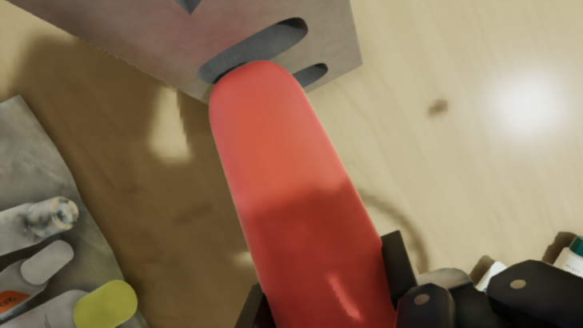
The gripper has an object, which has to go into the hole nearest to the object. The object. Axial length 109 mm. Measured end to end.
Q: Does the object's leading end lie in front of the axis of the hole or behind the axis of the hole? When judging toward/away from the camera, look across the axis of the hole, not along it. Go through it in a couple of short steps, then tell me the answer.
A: Leading end at [241, 70], hole at [253, 52]
Gap along the axis ≈ 1.0 mm
Pushed straight in, it lands at [240, 67]
Its miss has a component of 8.7 px away from the viewer
Scale that way ≈ 1.32 px/mm
Offset = 8.7 / 1.32 = 6.6 mm
=> behind
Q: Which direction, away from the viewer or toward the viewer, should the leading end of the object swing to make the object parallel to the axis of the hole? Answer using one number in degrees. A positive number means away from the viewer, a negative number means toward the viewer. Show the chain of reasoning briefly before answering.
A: If it were straight, the object would be seen about 65° from end-on
It's seen about 64° from end-on
Its tail end leans 65 - 64 = 1° toward the viewer, so its leading end points away from the viewer
=> -1
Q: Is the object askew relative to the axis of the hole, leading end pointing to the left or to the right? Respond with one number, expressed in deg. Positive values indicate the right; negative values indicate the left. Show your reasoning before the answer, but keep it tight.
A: Leading end at [241, 70]
50 mm back along its center line: [295, 200]
If it were straight, that would be at [298, 199]
The difference has a component of 2.8 px to the left
At about 3.04 px/mm, that's 2.8 / 3.04 = 0.9 mm
Its tail end leans asin(0.9 / 50) = 1° that way, so its leading end points to the right
=> 1
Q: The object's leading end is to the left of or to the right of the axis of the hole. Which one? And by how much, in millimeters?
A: left, 6.2 mm
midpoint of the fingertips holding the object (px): [336, 281]
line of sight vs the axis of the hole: 63°
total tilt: 1°
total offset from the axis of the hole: 9.1 mm
